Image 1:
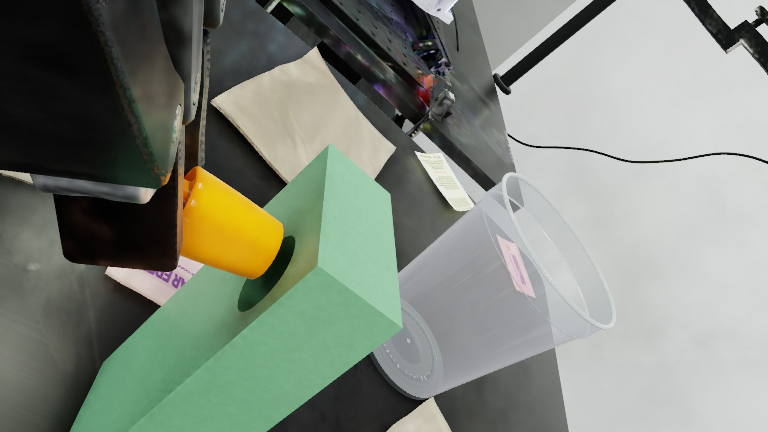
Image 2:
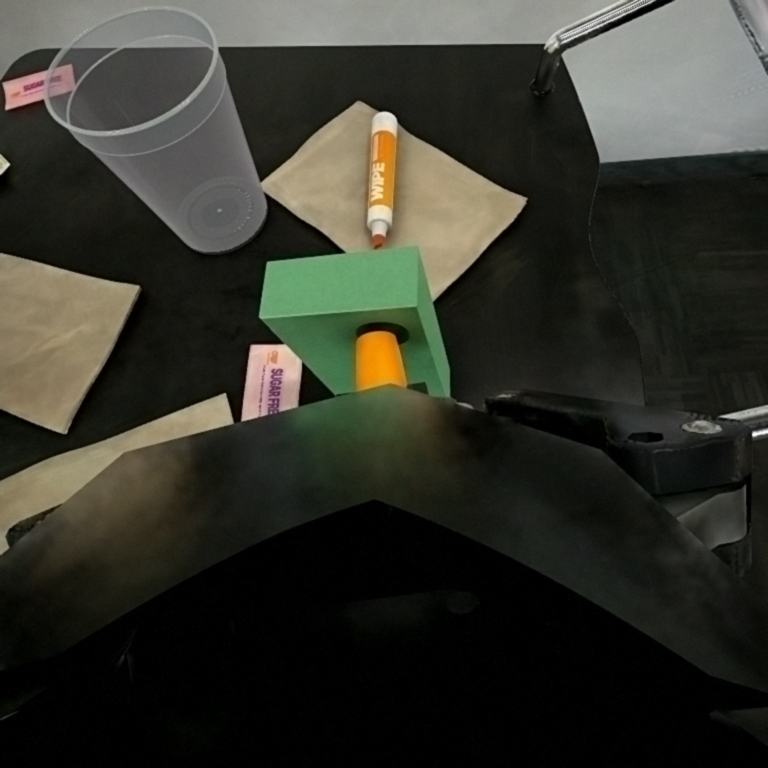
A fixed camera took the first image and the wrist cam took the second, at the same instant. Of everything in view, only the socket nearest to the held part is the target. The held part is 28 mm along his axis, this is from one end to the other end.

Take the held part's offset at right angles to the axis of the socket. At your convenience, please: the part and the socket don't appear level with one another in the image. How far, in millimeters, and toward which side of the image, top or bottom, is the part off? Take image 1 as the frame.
Toward the top, 4.1 mm
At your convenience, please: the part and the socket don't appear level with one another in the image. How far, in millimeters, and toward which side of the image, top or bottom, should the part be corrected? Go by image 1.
Toward the bottom, 4.1 mm
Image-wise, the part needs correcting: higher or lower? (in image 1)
Lower
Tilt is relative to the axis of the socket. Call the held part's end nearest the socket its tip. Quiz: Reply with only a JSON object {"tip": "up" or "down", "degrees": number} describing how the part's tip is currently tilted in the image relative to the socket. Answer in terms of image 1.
{"tip": "up", "degrees": 8.0}
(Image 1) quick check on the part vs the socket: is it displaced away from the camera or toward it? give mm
toward the camera, 0.8 mm
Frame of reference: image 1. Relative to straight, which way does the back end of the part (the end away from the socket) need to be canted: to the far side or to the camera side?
Far side
